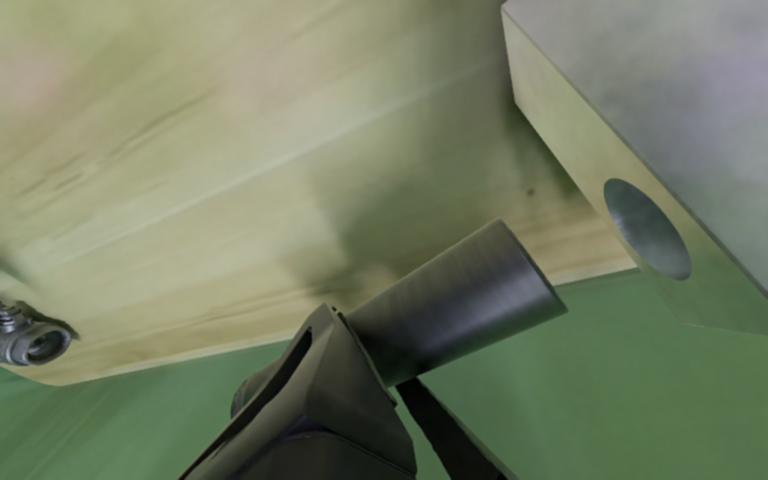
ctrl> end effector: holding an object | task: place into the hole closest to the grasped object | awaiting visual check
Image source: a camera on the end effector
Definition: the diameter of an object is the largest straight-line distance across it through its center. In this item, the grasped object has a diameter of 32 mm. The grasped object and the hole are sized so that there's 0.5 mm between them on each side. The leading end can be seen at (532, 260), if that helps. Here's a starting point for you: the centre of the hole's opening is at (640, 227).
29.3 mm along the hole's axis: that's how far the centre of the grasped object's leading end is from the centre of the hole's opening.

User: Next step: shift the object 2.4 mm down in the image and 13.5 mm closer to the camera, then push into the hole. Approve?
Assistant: Not yet. That move goes the wrong way. Swing the object's back end 7° up in the image and 3° closer to the camera, pivoting on its leading end. Move the object 2.4 mm down in the image and 13.5 mm farther from the camera. Then push it straight in.
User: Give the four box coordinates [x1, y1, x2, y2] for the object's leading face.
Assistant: [499, 215, 570, 311]
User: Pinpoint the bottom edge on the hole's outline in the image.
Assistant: (679, 280)
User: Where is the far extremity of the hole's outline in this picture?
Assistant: (622, 234)
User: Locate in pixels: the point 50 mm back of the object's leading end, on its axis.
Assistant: (402, 329)
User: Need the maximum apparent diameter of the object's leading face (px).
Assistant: 119 px
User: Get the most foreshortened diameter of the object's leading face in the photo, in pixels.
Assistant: 2 px
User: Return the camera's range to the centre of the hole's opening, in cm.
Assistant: 10.5 cm
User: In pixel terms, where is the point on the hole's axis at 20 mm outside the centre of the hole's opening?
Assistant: (565, 256)
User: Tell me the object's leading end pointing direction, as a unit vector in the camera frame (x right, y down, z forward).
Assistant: [0.73, -0.55, -0.41]
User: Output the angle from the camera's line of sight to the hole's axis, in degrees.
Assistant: 72°
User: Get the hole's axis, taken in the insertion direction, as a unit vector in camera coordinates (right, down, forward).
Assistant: [0.80, -0.44, -0.40]
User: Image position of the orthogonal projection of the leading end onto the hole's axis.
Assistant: (535, 267)
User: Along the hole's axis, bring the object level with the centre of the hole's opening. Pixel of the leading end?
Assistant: (655, 211)
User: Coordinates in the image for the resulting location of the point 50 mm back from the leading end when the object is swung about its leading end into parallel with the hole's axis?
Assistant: (393, 315)
